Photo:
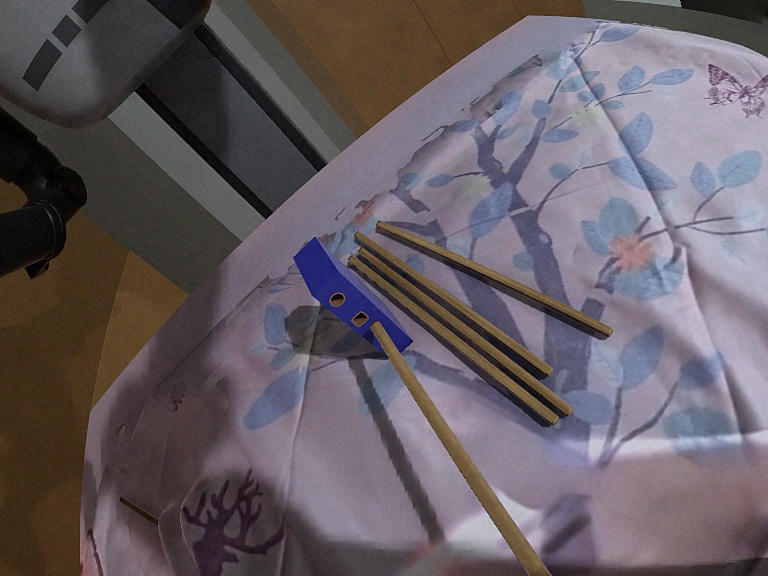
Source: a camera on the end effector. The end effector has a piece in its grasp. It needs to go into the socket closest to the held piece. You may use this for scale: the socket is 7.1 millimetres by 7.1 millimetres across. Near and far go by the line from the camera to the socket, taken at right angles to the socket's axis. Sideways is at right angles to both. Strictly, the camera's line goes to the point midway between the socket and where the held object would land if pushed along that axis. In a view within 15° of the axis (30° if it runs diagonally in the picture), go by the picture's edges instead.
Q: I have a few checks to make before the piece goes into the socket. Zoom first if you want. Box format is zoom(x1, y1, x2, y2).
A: zoom(320, 260, 420, 360)
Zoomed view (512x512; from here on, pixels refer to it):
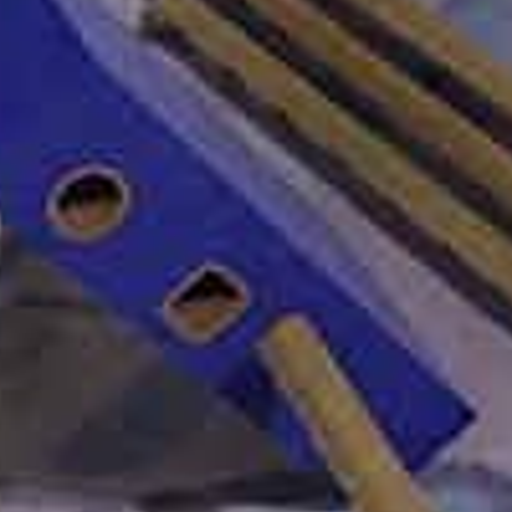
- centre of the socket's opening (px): [205, 303]
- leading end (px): [281, 333]
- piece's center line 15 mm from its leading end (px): [334, 416]
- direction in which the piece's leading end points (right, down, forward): [-0.36, -0.47, 0.81]
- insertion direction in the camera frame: [-0.41, -0.51, 0.76]
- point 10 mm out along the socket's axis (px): [241, 358]
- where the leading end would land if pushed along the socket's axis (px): [245, 280]
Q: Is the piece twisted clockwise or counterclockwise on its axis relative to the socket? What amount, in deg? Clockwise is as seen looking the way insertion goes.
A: Can't tell exactly from this view: somewhere between 12° clockwise and 18° counterclockwise. A closer look or another angle would help.
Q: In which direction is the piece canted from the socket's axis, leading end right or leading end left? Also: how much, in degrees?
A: 1° right
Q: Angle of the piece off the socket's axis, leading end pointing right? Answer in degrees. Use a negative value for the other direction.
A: 1
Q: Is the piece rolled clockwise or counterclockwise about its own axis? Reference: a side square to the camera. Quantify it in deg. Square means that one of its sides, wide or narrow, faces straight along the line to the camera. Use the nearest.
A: Can't tell exactly from this view: somewhere between 3° clockwise and 27° counterclockwise. A closer look or another angle would help.
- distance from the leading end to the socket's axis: 4.9 mm
